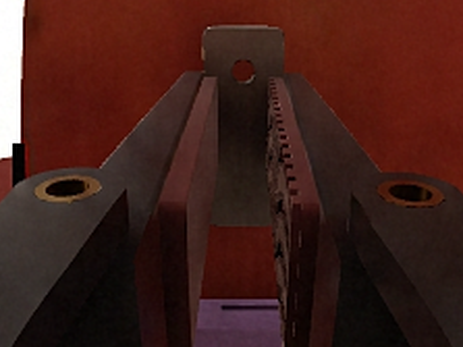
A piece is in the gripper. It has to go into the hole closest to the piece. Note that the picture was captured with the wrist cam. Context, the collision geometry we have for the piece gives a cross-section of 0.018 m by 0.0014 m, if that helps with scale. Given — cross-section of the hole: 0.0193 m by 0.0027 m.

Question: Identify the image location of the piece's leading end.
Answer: [242, 225]
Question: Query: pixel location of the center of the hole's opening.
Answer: [256, 307]
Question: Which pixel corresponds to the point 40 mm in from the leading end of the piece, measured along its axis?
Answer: [243, 62]
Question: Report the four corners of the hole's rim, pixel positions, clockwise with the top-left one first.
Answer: [221, 305], [291, 304], [291, 310], [220, 310]
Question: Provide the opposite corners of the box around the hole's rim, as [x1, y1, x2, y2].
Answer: [220, 304, 291, 310]
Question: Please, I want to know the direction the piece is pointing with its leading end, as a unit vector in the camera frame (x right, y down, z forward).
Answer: [-0.01, 0.93, 0.37]
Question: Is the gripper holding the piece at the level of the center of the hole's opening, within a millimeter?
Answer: no
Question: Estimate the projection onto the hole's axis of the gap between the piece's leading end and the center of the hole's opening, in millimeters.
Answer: 25.7 mm
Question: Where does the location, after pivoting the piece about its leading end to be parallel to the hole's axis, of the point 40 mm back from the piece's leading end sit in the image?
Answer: [232, 62]
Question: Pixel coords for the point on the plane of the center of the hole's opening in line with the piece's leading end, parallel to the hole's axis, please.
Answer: [247, 313]
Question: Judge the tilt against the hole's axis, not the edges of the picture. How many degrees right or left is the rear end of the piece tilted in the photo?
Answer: 3° right.
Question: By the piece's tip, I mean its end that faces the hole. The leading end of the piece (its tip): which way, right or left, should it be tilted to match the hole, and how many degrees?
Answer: Right, 3°
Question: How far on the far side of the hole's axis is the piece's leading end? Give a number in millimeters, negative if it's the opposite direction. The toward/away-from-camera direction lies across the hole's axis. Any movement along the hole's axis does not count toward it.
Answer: -2.4
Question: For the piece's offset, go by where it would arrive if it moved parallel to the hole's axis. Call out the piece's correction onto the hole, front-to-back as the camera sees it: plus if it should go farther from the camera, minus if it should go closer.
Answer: +2.4 mm
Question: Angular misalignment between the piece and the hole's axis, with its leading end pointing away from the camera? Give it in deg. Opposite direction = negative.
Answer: 1
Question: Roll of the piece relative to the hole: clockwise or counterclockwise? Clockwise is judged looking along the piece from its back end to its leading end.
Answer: counterclockwise
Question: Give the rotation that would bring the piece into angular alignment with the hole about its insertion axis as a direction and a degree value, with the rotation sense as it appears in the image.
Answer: clockwise 6 deg
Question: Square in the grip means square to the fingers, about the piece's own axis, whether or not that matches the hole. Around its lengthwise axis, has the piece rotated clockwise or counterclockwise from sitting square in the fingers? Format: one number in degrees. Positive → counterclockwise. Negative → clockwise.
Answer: 2
